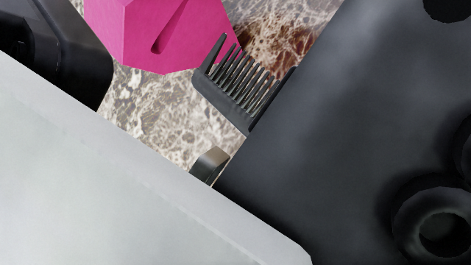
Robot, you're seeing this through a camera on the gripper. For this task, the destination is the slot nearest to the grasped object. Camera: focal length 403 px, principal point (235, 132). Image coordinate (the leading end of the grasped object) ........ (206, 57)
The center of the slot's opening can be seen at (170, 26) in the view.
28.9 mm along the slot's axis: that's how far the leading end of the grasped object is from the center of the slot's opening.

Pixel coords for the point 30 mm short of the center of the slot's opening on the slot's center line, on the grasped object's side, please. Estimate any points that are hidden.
(213, 62)

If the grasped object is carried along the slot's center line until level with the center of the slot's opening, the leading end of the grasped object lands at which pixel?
(165, 21)

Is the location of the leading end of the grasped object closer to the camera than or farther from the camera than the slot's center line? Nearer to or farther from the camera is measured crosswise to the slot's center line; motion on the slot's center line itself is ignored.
closer

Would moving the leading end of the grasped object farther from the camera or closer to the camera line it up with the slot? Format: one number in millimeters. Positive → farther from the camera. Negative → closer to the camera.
4.5

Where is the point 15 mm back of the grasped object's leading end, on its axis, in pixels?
(231, 78)

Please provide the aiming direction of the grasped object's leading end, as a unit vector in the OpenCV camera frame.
[-0.66, -0.63, 0.41]

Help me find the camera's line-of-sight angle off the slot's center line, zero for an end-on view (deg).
48

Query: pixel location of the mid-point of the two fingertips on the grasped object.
(364, 201)

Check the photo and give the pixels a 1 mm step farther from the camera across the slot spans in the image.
1.6
